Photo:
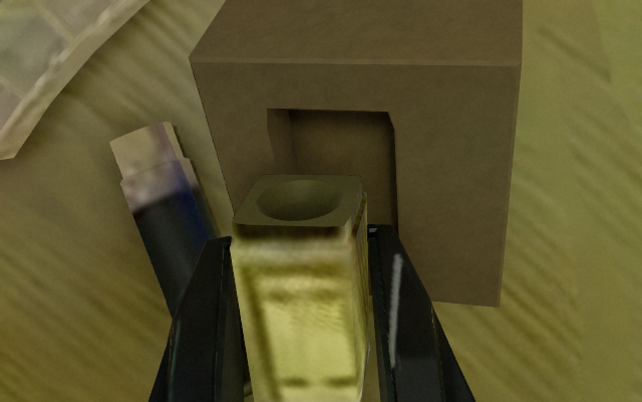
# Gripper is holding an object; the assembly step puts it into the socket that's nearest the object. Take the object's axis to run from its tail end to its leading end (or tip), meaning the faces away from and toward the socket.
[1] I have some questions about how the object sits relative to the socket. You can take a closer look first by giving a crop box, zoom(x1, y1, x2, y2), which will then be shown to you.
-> zoom(160, 2, 560, 402)
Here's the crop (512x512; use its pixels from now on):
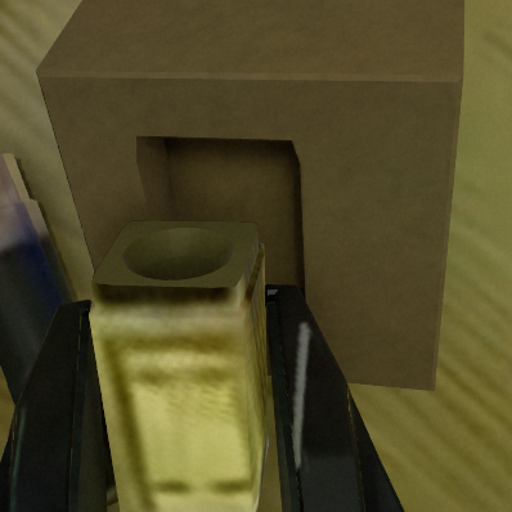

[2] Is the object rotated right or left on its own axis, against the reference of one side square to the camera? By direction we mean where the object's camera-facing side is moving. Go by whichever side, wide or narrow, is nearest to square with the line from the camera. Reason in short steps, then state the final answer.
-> Across its leading end, its midline runs from (138, 328) to (268, 333)
Square to the camera, that would run from (139, 311) to (266, 351)
So it's rolled about 18° left
So: Left

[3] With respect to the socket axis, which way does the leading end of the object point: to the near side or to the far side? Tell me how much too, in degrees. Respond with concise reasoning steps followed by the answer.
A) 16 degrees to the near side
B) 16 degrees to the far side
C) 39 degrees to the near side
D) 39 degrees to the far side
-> Leading end at (202, 331)
20 mm back along its center line: (178, 409)
If it were straight, that would be at (172, 434)
The difference has a component of 21.1 px to the near side
At about 3.91 px/mm, that's 21.1 / 3.91 = 5.4 mm
Its tail end leans asin(5.4 / 20) = 16° that way, so its leading end points to the far side
So: B

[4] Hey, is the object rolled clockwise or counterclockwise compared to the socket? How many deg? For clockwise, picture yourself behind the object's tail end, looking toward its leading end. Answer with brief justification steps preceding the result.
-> Across its leading end, its midline runs from (138, 328) to (268, 333)
Matched to the socket, that would run from (138, 329) to (268, 333)
So it's rolled about 0°
So: 0 degrees

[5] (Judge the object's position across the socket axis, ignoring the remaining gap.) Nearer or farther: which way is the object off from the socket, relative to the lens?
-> Farther

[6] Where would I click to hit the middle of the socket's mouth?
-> (228, 247)

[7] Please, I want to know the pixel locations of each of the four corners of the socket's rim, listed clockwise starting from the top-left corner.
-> (131, 135), (298, 140), (310, 342), (174, 331)

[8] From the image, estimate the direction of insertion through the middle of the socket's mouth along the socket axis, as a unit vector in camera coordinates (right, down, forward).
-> [0.22, -0.68, 0.70]

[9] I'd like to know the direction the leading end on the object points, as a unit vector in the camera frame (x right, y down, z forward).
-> [0.17, -0.47, 0.86]

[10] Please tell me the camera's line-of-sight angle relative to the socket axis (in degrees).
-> 45 degrees

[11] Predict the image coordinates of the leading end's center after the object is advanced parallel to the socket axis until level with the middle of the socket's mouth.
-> (213, 292)
